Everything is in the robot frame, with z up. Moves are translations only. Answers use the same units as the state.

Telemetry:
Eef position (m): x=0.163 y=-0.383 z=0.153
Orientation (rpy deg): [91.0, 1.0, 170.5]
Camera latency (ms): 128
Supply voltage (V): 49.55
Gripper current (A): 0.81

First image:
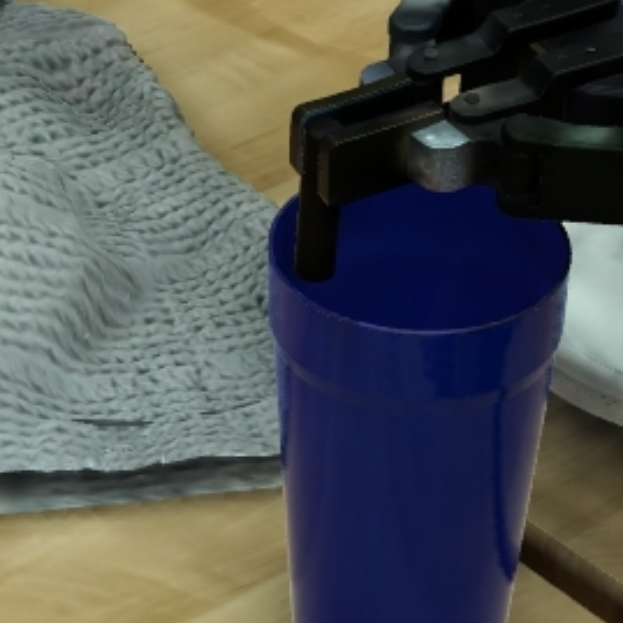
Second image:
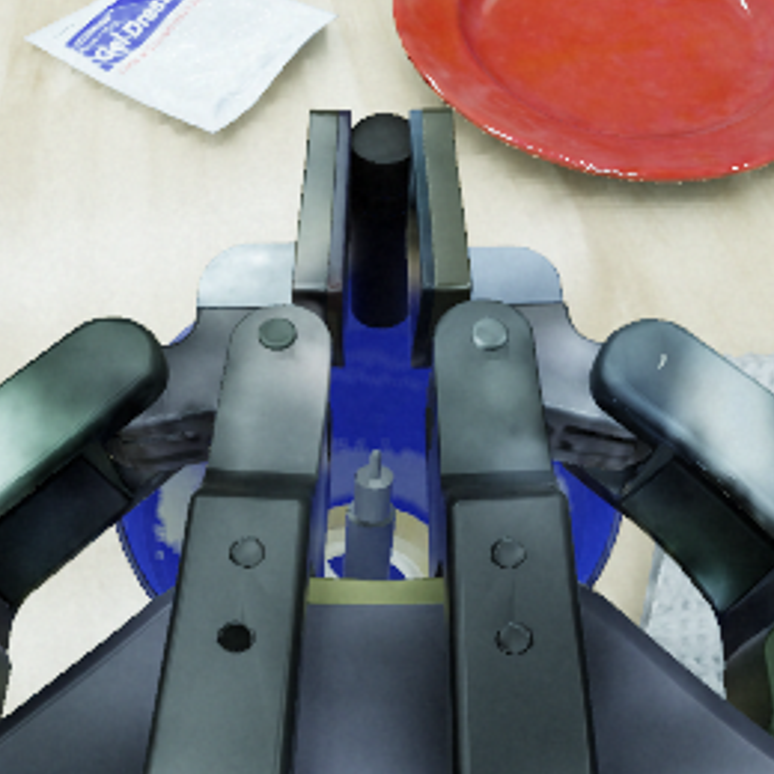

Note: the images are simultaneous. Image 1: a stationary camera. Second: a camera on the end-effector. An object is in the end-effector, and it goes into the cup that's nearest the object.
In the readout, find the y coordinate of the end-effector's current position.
-0.383
